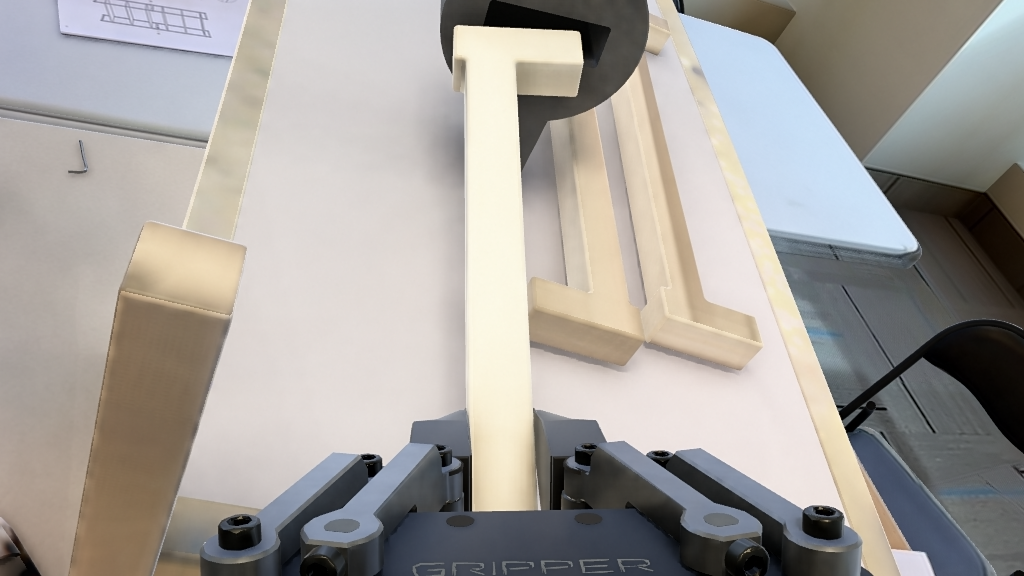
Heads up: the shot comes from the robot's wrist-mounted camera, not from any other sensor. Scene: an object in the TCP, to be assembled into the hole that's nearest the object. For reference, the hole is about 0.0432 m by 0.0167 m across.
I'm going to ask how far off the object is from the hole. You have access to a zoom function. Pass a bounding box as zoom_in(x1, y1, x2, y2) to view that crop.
zoom_in(300, 0, 810, 510)
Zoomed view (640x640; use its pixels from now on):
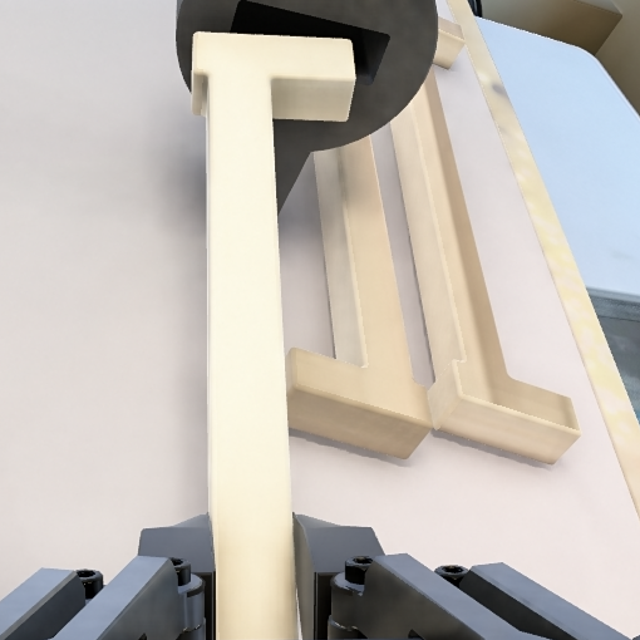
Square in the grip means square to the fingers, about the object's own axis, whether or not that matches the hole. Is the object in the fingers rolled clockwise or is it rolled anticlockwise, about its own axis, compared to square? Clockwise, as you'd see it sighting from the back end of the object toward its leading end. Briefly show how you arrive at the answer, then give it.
Across its leading end, its midline runs from (192, 53) to (348, 60)
Square in the fingers, that would run from (192, 55) to (348, 58)
So it's rolled about 2° clockwise
Answer: Clockwise
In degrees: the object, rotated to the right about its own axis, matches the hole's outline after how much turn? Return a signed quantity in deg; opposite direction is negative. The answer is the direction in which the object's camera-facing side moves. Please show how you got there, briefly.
Across its leading end, its midline runs from (192, 53) to (348, 60)
Matched to the hole, that would run from (194, 41) to (344, 71)
So it's rolled about 11° to the left
Answer: 11
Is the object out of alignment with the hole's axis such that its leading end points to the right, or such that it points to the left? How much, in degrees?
2° right
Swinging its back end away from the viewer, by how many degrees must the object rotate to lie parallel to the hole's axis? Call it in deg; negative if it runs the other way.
-11
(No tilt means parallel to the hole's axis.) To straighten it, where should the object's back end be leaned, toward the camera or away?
It should be leaned toward the camera.
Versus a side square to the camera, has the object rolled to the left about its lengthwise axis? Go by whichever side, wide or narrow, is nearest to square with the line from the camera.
No
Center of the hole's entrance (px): (307, 44)
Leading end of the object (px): (270, 56)
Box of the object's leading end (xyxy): [191, 29, 352, 82]
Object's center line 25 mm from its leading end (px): (273, 123)
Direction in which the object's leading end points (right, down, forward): [-0.03, -0.84, 0.54]
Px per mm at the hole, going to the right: 3.7
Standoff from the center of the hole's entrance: 4.9 mm
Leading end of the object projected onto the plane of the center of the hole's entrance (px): (269, 47)
